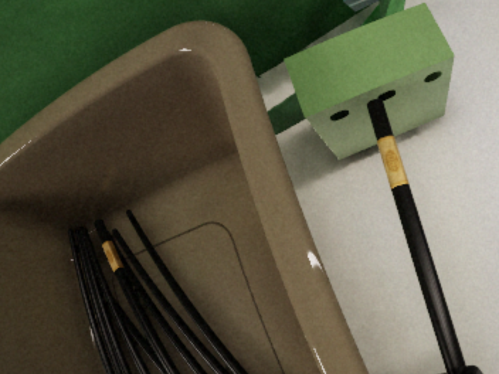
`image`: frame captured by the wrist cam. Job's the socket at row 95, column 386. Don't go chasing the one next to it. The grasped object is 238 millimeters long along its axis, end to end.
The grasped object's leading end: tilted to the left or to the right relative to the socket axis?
Right
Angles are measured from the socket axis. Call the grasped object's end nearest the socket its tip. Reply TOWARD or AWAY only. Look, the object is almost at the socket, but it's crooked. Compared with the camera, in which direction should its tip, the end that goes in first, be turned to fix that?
TOWARD
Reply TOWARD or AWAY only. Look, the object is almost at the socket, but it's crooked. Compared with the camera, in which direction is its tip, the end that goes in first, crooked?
AWAY
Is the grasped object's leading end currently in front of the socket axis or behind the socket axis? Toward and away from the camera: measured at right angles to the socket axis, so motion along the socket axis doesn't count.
In front
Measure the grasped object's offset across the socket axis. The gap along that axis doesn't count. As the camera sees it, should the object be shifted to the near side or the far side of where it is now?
the far side
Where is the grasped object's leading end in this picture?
(374, 102)
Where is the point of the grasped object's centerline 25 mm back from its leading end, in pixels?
(391, 158)
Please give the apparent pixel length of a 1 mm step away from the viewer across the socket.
0.9
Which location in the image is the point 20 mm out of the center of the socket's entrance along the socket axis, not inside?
(405, 137)
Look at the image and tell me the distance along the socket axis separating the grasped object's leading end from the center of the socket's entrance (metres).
0.0041
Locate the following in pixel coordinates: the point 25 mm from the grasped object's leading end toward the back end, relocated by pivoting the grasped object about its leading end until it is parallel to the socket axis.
(399, 158)
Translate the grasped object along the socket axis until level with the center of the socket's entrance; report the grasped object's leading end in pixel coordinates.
(370, 93)
